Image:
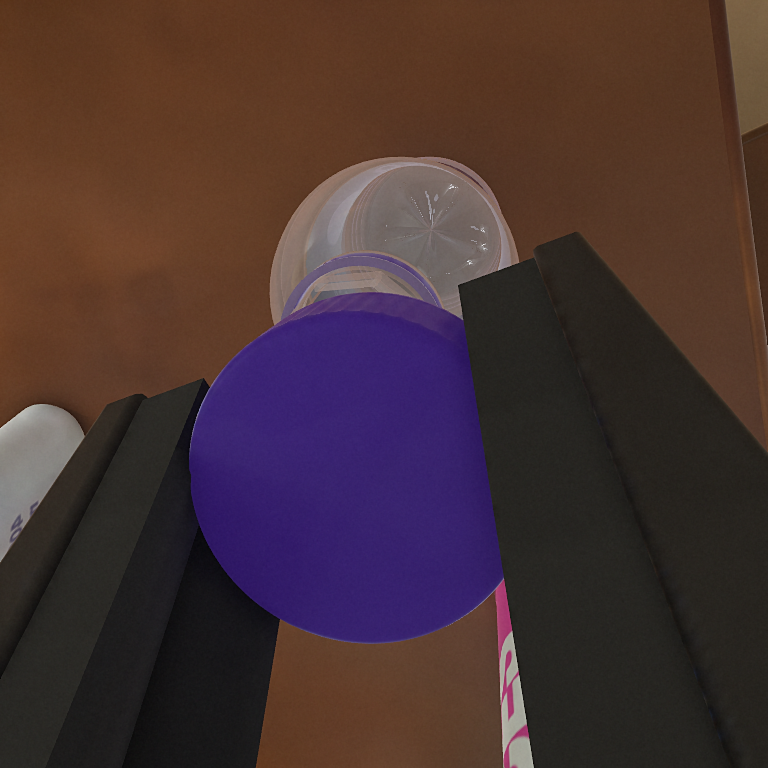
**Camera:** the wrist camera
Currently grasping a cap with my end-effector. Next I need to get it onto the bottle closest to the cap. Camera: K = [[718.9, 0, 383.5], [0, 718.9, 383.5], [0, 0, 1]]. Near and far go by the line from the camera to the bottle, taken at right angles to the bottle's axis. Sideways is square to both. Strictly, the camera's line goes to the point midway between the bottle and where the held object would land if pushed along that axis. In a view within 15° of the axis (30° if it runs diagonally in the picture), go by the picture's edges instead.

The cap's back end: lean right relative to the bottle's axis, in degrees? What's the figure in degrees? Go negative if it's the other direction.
-4
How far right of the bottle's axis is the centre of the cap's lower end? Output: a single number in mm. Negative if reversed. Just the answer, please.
8.1
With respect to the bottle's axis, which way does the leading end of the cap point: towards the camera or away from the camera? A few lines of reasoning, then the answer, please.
If it were straight, the cap would be seen about 24° from end-on
It's seen about 21° from end-on
Its back end leans 24 - 21 = 3° towards the camera, so its leading end points away from the camera
So: away
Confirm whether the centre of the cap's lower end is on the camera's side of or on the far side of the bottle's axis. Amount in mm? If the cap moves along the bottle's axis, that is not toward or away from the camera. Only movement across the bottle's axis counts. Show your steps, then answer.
Leading end at (375, 448), bottle at (353, 353)
Gap along the axis ≈ 50.4 mm
Pushed straight on, it lands at (414, 335)
Its miss has a component of 43.8 px towards the camera
Scale that way ≈ 5.58 px/mm
Offset = 43.8 / 5.58 = 7.8 mm
So: camera's side, 7.8 mm
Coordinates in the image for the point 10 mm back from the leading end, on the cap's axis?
(356, 483)
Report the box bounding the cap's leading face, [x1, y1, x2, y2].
[225, 292, 533, 590]
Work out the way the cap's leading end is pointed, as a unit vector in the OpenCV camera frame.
[0.16, -0.23, 0.96]
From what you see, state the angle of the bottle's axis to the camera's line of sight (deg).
18°
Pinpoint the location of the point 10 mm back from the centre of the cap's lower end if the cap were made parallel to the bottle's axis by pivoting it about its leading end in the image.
(360, 490)
